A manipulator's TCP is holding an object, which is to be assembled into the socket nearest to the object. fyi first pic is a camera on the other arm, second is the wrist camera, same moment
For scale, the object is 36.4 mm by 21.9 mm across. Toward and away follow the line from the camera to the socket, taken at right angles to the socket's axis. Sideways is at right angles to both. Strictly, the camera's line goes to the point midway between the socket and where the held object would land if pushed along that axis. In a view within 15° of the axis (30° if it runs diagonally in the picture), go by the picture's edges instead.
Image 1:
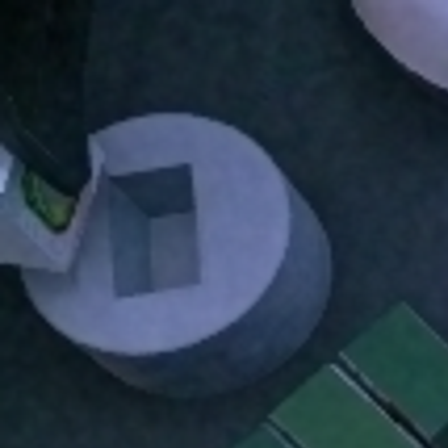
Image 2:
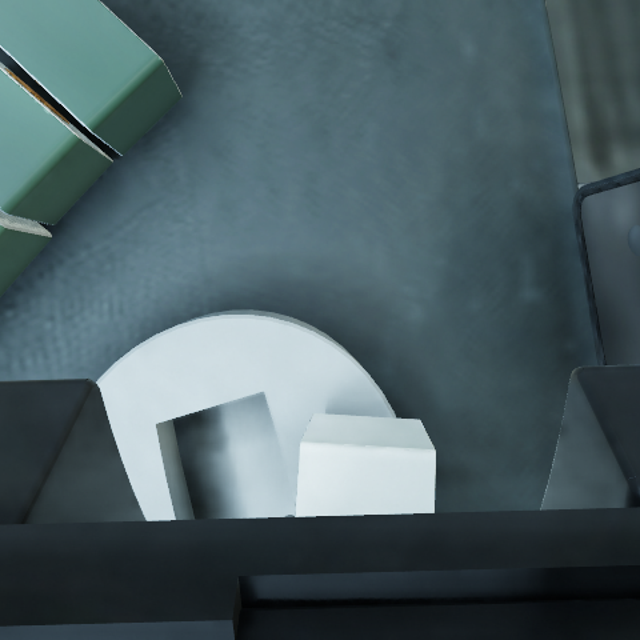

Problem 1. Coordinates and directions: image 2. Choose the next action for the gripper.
Tilt the object's back end 5° to the right, pivoting on its leading end. Turn it 19° anticlockwise, as seen from its back end. Move the object 25.1 mm to the left and 0.9 mm toward the top of the picture. Then slide it straight in.
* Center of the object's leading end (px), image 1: (47, 206)
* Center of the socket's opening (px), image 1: (153, 230)
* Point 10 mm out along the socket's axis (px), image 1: (134, 211)
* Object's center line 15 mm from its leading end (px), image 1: (19, 178)
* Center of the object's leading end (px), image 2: (361, 514)
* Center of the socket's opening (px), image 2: (233, 502)
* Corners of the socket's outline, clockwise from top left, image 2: (153, 424), (265, 390), (314, 581), (199, 620)
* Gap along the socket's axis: 7.3 mm
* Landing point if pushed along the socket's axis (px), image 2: (358, 504)
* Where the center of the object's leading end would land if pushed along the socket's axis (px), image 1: (62, 220)
